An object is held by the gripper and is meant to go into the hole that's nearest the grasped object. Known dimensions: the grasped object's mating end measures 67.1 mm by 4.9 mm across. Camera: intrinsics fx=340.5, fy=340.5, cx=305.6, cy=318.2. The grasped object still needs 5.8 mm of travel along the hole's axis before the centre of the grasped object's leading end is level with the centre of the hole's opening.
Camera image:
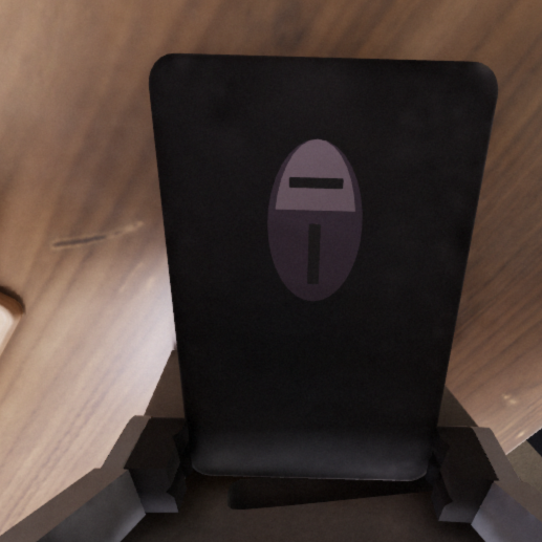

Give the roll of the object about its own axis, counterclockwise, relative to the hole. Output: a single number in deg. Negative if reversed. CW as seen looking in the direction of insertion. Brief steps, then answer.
Across its leading end, its midline runs from [200, 472] to [418, 478]
Matched to the hole, that would run from [196, 484] to [413, 466]
So it's rolled about 8° clockwise
Final answer: -8
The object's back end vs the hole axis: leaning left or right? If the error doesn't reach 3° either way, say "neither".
neither
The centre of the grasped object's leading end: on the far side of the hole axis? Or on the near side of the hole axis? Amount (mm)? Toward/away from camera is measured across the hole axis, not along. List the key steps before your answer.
Leading end at [309, 475], hole at [350, 483]
Gap along the axis ≈ 5.8 mm
Pushed straight in, it lands at [308, 488]
Its miss has a component of 10.4 px to the near side
Scale that way ≈ 2.96 px/mm
Offset = 10.4 / 2.96 = 3.5 mm
Final answer: near side, 3.5 mm
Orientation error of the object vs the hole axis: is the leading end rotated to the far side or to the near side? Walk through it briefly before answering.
Leading end at [309, 475]
50 mm back along its center line: [314, 308]
If it were straight, that would be at [314, 317]
The difference has a component of 10.4 px to the far side
At about 1.89 px/mm, that's 10.4 / 1.89 = 5.5 mm
Its back end leans asin(5.5 / 50) = 6° that way, so its leading end points to the near side
Final answer: near side
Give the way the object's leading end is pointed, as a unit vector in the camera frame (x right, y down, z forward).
[-0.02, 0.94, 0.34]
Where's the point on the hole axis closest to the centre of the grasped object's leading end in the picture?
[351, 470]
